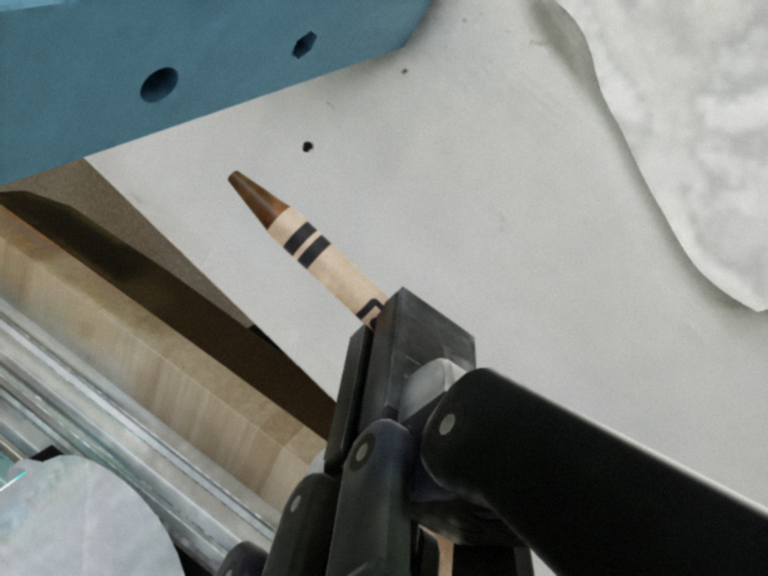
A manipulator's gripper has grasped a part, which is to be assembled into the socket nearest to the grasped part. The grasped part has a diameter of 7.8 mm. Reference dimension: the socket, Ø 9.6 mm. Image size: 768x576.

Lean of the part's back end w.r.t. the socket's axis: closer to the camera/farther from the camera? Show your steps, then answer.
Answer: If it were straight, the part would be seen about 68° from end-on
It's seen about 74° from end-on
Its back end leans 74 - 68 = 6° farther from the camera, so its leading end points closer to the camera
=> farther
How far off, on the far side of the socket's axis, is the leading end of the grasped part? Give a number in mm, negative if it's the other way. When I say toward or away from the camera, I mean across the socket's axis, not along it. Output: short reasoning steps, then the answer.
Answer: Leading end at (232, 174), socket at (159, 85)
Gap along the axis ≈ 26.1 mm
Pushed straight in, it lands at (151, 86)
Its miss has a component of 4.5 px closer to the camera
Scale that way ≈ 2.8 px/mm
Offset = 4.5 / 2.8 = 1.6 mm
=> -1.6
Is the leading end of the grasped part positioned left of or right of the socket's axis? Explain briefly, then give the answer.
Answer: Leading end at (232, 174), socket at (159, 85)
Gap along the axis ≈ 26.1 mm
Pushed straight in, it lands at (151, 86)
Its miss has a component of 7.5 px left
Scale that way ≈ 4.64 px/mm
Offset = 7.5 / 4.64 = 1.6 mm
=> left
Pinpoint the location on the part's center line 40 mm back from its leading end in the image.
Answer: (369, 303)
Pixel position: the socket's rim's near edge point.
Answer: (150, 75)
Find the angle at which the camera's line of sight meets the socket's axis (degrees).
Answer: 58 degrees
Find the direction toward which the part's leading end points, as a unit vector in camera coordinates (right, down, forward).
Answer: [-0.73, -0.69, -0.06]
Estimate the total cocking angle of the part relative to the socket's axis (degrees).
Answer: 7 degrees
